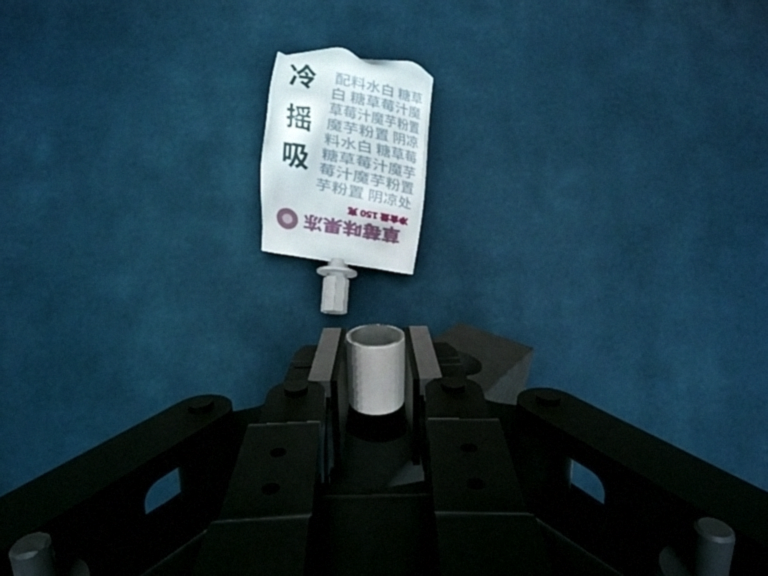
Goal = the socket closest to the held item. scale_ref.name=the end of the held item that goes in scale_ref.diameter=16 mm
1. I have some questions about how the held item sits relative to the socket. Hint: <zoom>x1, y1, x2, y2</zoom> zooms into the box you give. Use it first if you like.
<zoom>280, 330, 460, 510</zoom>
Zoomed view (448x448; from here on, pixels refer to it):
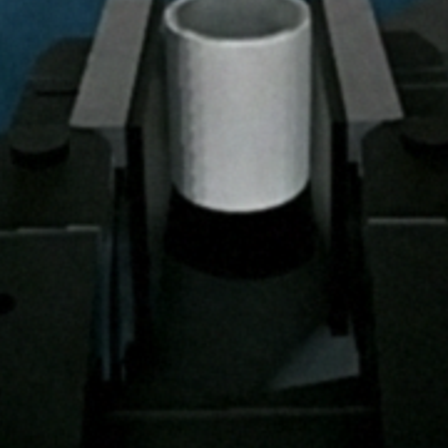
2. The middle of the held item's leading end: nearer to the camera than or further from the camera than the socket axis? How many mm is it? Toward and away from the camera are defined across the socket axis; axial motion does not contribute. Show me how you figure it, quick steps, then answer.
Leading end at [240, 176], socket at [235, 228]
Gap along the axis ≈ 8.0 mm
Pushed straight in, it lands at [232, 235]
Its miss has a component of 8.1 px nearer to the camera
Scale that way ≈ 4.83 px/mm
Offset = 8.1 / 4.83 = 1.7 mm
Answer: 1.7 mm nearer
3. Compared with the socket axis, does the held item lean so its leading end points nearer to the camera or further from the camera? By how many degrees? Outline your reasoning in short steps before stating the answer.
If it were straight, the held item would be seen about 59° from end-on
It's seen about 60° from end-on
Its tail end leans 60 - 59 = 1° further from the camera, so its leading end points nearer to the camera
Answer: 1 degree nearer
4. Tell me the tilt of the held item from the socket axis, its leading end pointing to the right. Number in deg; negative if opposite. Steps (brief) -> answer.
Leading end at [240, 176]
20 mm back along its center line: [238, 16]
If it were straight, that would be at [260, 19]
The difference has a component of 22.6 px to the left
At about 9.09 px/mm, that's 22.6 / 9.09 = 2.5 mm
Its tail end leans asin(2.5 / 20) = 7° that way, so its leading end points to the right
Answer: +7
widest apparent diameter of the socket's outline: 167 px
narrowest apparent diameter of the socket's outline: 94 px
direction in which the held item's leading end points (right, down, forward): [0.01, 0.95, 0.32]
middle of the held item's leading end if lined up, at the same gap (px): [243, 169]
